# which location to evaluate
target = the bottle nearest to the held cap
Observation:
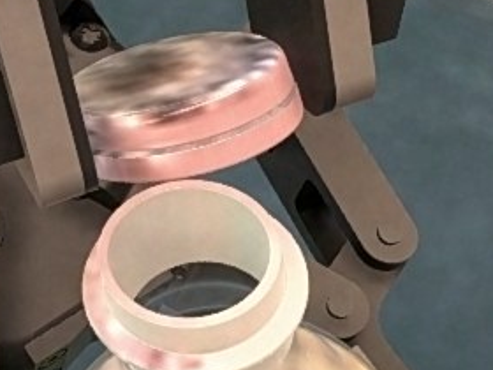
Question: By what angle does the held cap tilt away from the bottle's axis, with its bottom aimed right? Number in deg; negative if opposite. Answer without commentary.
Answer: 8

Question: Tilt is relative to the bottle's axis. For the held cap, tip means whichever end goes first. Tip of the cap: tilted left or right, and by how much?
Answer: Right by 8°

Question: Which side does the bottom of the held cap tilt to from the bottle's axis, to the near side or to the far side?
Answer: near side

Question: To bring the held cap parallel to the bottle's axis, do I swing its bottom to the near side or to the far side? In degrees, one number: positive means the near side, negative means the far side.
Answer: -27

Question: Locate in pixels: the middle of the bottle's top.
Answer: (188, 249)

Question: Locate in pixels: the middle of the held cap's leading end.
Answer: (187, 132)

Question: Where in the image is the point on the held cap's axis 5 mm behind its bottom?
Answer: (178, 93)

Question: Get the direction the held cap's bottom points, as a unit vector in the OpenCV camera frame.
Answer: [0.21, 0.92, 0.34]

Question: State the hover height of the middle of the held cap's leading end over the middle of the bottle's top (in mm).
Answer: 23.6 mm

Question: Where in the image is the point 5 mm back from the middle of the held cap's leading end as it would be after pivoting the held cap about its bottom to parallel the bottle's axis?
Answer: (185, 103)

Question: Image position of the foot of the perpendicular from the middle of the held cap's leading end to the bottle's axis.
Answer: (180, 130)

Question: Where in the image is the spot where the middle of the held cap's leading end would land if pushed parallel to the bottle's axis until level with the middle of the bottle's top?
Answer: (195, 251)
